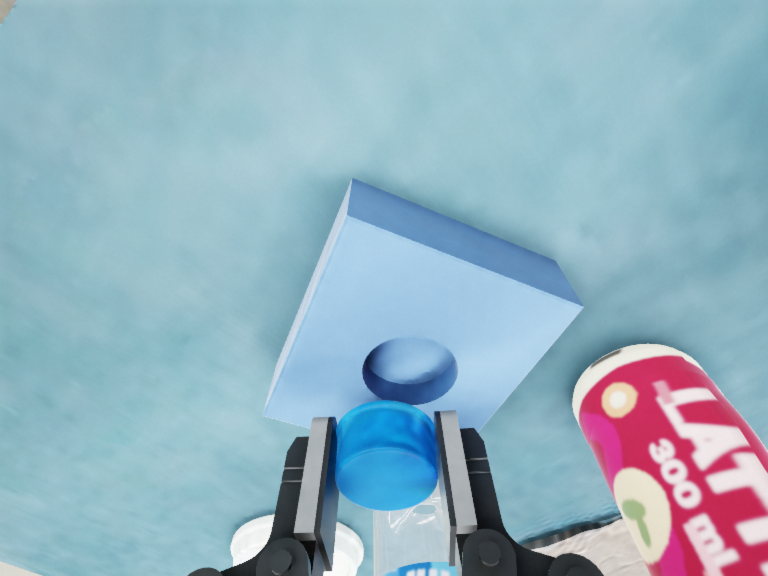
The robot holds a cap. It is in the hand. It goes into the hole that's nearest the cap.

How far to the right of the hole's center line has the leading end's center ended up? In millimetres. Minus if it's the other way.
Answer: -8.9

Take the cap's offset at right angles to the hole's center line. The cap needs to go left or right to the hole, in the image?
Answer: Right

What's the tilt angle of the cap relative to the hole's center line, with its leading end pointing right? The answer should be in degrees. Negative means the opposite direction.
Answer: -1

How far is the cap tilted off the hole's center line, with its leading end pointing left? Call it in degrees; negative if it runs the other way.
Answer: 1

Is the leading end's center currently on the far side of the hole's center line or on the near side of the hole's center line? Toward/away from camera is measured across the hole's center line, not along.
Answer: far side

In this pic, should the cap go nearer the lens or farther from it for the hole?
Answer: Nearer

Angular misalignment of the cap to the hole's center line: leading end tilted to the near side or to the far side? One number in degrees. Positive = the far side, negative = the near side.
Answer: 1
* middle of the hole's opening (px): (410, 372)
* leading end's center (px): (386, 434)
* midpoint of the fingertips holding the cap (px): (386, 447)
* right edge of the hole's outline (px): (458, 371)
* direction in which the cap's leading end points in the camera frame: [-0.01, -0.54, 0.84]
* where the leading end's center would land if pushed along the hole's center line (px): (385, 386)
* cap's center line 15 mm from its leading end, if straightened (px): (386, 476)
